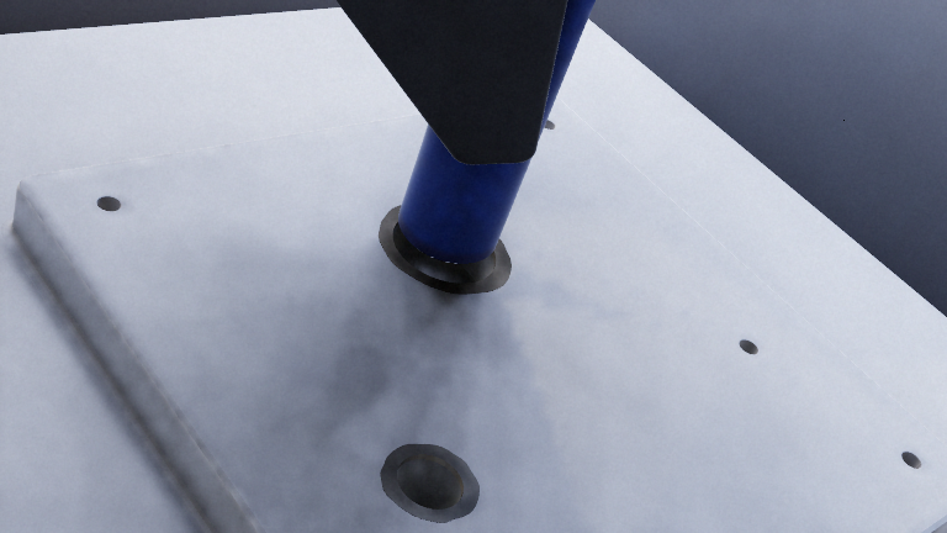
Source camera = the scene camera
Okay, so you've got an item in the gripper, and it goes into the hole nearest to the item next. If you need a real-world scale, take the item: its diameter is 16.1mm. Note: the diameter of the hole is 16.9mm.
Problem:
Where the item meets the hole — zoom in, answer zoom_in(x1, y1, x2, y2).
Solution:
zoom_in(310, 110, 540, 340)
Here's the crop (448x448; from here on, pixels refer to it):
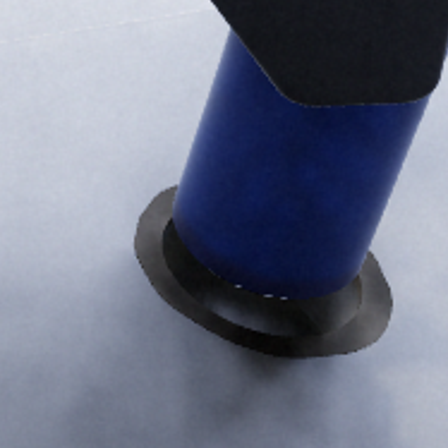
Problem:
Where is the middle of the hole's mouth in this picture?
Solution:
(262, 266)
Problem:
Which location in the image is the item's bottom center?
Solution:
(267, 233)
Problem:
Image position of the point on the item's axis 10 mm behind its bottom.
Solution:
(302, 139)
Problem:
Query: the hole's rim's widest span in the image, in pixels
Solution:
209
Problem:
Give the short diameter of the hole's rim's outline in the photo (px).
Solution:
122
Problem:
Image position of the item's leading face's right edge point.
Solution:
(361, 269)
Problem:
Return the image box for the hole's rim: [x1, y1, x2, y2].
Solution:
[161, 199, 362, 336]
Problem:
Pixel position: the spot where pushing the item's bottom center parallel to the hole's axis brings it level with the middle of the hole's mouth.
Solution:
(255, 264)
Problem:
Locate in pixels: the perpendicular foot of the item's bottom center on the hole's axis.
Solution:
(274, 235)
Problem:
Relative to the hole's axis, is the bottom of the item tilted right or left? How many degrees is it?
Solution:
1 degree right
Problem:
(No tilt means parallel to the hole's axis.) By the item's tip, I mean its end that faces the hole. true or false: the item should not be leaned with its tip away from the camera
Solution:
true
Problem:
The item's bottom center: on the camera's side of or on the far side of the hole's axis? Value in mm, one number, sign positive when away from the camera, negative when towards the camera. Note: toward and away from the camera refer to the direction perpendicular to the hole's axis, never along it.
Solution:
-0.1
